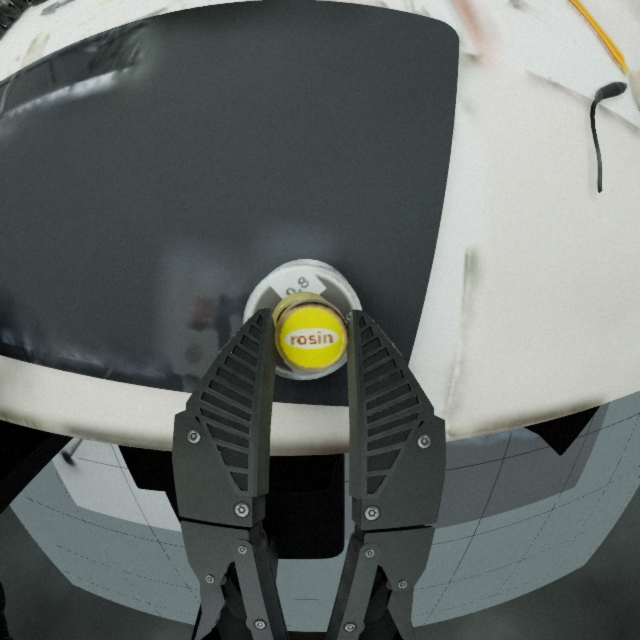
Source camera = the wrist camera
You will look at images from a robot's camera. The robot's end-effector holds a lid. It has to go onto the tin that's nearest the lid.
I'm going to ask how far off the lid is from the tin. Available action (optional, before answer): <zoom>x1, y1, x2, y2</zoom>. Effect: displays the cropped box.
<zoom>210, 240, 360, 390</zoom>
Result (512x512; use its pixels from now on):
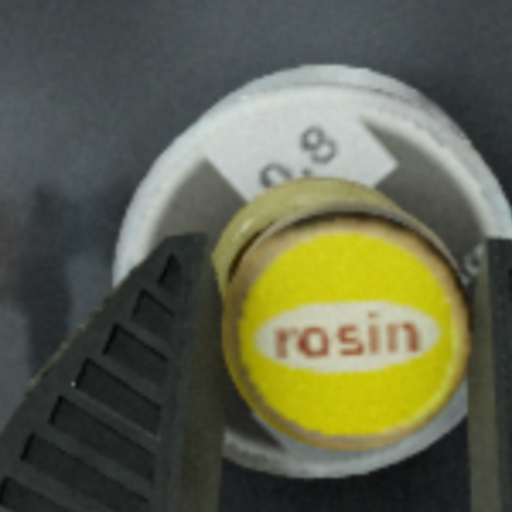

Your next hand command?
Shift the lid 4.0 mm left. Then guide it straight on.

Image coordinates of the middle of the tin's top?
(317, 305)

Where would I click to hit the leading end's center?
(348, 318)

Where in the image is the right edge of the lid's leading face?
(468, 328)

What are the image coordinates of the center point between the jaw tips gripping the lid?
(347, 295)

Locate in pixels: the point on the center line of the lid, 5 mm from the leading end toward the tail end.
(347, 330)

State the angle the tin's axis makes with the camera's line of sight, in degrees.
16.5

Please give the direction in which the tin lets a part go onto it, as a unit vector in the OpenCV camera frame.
[-0.01, -0.25, 0.97]

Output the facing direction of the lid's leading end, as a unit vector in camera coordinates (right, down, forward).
[0.00, -0.26, 0.96]

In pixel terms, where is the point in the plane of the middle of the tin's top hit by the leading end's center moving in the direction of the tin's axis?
(348, 310)
